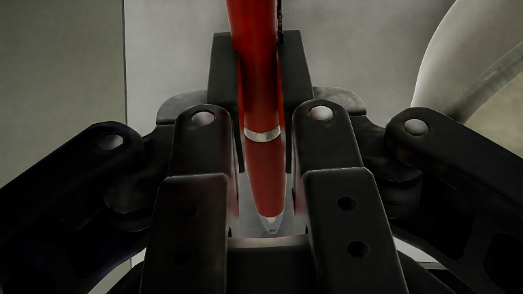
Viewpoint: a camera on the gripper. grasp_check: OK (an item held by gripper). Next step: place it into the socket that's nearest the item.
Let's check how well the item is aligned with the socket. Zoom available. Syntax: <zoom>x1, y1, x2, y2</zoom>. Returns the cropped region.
<zoom>200, 150, 330, 280</zoom>
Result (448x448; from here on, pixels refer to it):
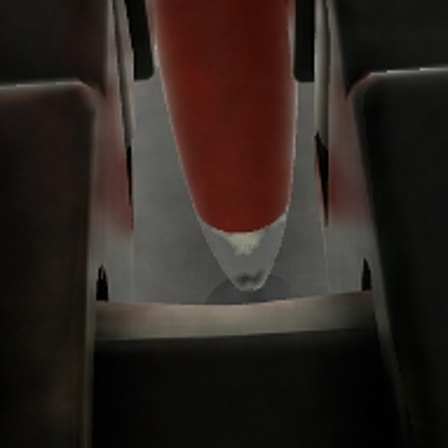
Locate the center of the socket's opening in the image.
(253, 318)
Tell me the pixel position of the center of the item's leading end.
(249, 281)
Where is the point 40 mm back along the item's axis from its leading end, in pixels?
(224, 22)
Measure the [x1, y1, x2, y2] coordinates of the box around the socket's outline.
[200, 272, 307, 367]
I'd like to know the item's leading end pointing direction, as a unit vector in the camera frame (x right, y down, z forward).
[0.07, 0.72, 0.69]
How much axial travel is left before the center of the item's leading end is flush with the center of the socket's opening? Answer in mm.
8 mm
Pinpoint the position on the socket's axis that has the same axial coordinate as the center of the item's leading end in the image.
(249, 284)
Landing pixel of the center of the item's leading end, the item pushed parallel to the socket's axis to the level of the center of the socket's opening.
(253, 315)
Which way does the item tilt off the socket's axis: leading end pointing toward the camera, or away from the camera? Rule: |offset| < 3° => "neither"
Toward
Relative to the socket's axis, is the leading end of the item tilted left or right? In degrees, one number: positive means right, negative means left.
-1
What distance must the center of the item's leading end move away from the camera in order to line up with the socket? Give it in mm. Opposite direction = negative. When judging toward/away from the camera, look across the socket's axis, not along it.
0
